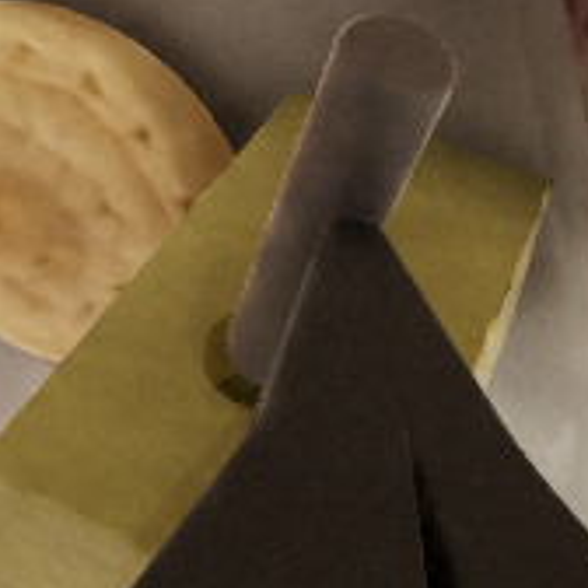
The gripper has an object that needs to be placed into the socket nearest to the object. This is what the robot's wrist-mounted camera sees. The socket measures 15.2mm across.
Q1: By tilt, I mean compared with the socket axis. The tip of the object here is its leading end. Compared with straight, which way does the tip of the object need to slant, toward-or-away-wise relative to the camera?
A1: Toward the camera
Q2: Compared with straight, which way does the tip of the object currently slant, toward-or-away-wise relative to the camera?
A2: Away from the camera
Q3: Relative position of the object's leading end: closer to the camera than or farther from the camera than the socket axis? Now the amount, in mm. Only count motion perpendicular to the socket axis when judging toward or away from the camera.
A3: Closer, 1.7 mm
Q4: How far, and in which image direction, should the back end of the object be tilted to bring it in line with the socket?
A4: 10° to the left
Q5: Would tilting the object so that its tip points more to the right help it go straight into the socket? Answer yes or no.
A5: yes
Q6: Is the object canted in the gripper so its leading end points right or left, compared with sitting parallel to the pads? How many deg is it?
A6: 0 degrees
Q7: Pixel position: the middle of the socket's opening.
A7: [270, 354]
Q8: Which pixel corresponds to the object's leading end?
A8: [269, 354]
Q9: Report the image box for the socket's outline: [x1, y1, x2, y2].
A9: [201, 303, 338, 410]
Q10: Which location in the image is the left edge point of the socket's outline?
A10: [201, 347]
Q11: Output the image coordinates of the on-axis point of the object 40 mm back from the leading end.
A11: [381, 93]
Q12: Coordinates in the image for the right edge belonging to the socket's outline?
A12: [338, 360]
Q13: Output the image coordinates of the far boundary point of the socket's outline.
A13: [275, 303]
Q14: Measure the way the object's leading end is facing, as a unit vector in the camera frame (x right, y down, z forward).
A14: [-0.27, 0.69, 0.67]
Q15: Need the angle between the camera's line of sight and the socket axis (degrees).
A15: 41 degrees
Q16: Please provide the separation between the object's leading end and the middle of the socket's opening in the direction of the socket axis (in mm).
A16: 2.0 mm
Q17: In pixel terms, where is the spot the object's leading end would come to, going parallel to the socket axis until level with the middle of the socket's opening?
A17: [268, 366]
